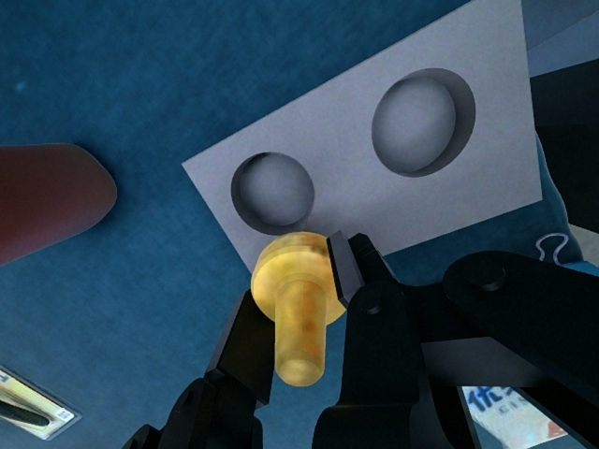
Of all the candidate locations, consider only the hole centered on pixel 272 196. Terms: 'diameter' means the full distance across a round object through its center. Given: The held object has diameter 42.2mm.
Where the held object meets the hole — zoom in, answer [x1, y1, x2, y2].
[120, 149, 420, 449]
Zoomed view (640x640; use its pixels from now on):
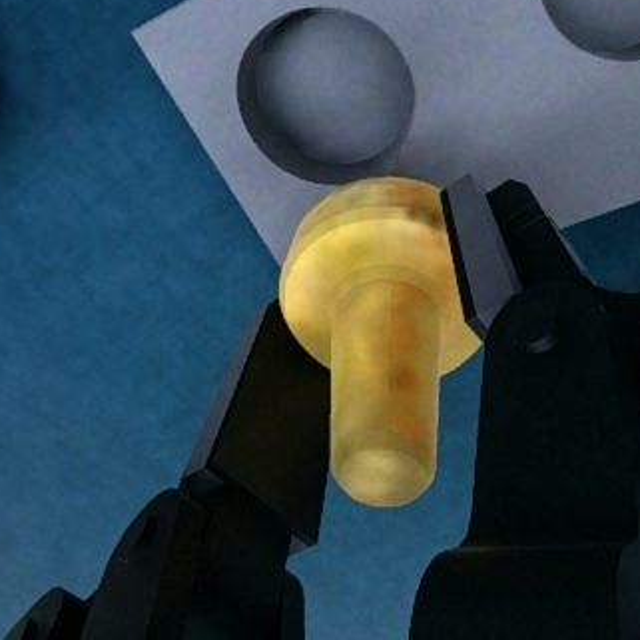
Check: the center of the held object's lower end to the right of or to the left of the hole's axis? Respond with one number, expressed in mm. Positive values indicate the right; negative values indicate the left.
24.8
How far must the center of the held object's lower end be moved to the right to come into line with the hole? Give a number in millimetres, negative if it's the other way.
-24.8
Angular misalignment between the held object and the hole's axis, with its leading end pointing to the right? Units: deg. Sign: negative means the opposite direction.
-1
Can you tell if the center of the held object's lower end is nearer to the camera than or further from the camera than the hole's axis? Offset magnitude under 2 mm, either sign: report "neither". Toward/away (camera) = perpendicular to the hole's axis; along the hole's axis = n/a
Further
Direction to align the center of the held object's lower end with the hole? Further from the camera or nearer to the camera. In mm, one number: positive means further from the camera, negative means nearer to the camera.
-23.1
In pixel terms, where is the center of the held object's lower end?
x=389, y=263
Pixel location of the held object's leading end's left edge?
x=295, y=236
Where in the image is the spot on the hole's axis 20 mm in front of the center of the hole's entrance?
x=306, y=127
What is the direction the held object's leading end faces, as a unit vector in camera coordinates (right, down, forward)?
[0.05, -0.37, 0.93]
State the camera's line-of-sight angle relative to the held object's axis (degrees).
34°
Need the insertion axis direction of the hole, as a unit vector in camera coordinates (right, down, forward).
[0.07, -0.37, 0.93]
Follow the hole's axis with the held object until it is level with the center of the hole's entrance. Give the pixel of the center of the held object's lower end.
x=394, y=213
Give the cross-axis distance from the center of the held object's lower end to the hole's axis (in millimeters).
33.9 mm
